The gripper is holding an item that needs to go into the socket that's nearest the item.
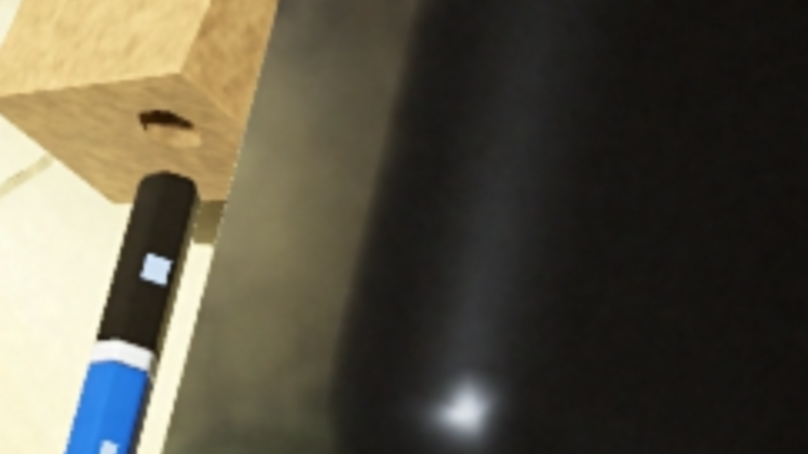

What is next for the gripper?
Tilt the item's tail end 7 degrees left and 4 degrees farther from the camera, pivoting on its leading end. Move the item 3 mm left and 7 mm farther from the camera. Then push it straight in.
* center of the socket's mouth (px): x=170, y=128
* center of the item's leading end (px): x=173, y=179
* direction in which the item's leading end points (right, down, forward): [0.27, -0.89, 0.36]
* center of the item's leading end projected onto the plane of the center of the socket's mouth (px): x=199, y=117
